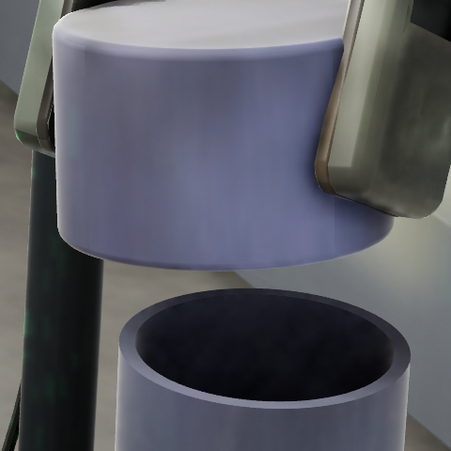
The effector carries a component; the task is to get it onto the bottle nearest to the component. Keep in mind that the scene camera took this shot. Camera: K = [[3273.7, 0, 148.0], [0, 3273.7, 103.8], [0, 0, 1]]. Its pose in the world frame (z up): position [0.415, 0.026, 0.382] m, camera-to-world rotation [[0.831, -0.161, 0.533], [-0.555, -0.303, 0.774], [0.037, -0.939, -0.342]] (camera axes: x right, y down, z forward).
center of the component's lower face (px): (225, 231)
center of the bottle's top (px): (264, 345)
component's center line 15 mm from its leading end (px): (223, 115)
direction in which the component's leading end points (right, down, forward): [0.02, 0.98, 0.20]
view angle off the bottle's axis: 66°
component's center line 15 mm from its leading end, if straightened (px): (231, 119)
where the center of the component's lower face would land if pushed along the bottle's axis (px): (221, 315)
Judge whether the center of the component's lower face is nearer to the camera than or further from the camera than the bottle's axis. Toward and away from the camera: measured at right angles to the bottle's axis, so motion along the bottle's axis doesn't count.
further
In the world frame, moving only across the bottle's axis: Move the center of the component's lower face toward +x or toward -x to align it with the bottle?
-x
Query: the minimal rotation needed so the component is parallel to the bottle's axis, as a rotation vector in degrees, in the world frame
[9, -2, 0]
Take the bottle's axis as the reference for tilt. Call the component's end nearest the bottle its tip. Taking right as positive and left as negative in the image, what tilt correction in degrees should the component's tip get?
-4°
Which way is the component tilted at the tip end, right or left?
Right
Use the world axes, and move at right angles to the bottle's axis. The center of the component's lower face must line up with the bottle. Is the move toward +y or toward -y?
-y
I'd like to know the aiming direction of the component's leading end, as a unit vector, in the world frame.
[-0.03, -0.15, -0.99]
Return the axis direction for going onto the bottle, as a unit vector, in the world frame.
[0.00, 0.00, -1.00]
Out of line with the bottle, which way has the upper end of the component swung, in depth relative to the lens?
Away from the lens
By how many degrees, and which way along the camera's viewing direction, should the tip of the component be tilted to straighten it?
8° away from the camera
